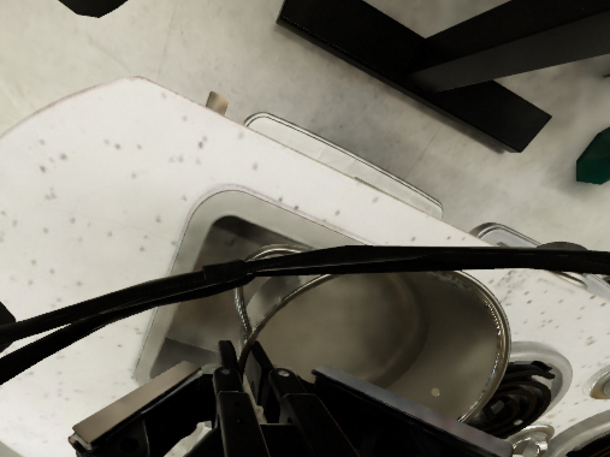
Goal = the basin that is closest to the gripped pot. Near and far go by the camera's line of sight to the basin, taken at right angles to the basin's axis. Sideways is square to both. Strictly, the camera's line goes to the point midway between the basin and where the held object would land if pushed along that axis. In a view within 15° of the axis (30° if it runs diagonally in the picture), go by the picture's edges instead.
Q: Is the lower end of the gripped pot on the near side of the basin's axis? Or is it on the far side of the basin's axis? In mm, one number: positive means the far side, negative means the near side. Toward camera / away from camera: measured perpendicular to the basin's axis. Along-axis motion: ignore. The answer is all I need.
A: -28

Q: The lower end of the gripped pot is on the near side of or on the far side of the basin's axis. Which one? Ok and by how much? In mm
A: Near side, 28 mm

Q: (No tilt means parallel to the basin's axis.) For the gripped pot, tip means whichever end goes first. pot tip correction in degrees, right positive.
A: -2

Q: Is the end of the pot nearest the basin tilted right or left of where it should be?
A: right

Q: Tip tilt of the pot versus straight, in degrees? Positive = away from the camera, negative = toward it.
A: +9°

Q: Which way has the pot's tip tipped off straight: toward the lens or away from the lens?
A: Away from the lens, by 9°.

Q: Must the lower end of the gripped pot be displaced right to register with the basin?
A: No

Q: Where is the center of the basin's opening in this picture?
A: [299, 352]

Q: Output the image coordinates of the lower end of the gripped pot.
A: [321, 331]

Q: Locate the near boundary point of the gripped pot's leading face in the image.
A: [284, 273]

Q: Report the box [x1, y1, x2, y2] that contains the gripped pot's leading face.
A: [247, 258, 403, 388]

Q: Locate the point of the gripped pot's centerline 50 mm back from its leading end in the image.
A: [349, 371]

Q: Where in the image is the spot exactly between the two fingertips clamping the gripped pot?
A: [238, 353]

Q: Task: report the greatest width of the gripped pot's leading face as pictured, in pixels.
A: 160 px

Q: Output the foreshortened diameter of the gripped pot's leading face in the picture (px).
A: 125 px

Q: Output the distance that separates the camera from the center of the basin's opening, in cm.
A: 26.0 cm

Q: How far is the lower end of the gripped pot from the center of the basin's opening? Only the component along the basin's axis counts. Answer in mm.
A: 22 mm

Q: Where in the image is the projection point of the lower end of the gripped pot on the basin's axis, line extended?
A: [309, 368]

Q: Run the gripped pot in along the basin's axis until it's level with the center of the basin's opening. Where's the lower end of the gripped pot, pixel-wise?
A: [309, 315]
